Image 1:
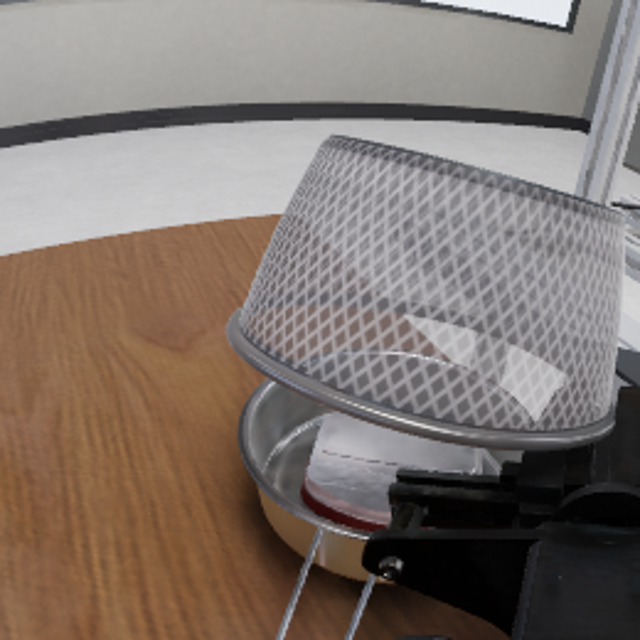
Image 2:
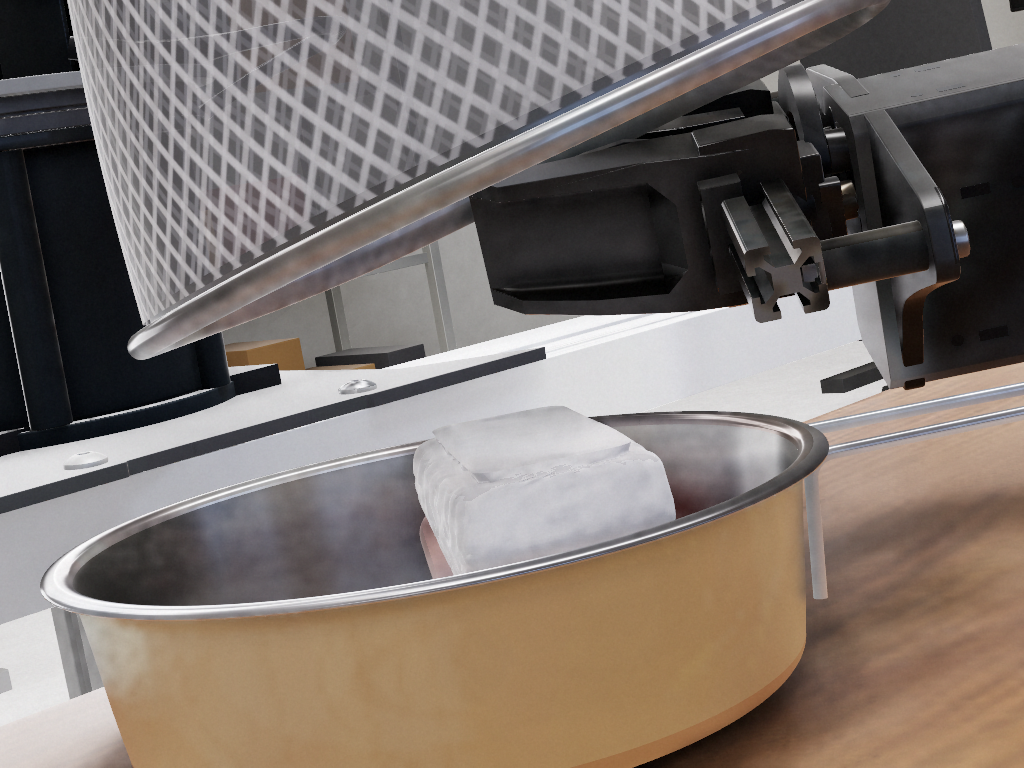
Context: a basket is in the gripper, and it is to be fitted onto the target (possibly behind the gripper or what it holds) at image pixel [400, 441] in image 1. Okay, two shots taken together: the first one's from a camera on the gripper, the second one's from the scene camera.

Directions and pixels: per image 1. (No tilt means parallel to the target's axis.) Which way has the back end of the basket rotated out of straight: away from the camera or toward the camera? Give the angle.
Away from the camera, 15°
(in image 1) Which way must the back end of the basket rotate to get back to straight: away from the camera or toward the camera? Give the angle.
Toward the camera, 15°
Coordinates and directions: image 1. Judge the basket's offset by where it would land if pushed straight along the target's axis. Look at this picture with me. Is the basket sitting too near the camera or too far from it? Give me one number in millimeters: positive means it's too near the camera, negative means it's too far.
+4.5 mm
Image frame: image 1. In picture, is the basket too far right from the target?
Yes
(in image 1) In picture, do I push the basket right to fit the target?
No
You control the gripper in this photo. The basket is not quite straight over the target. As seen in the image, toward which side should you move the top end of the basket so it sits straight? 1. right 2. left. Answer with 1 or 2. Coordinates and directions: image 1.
2
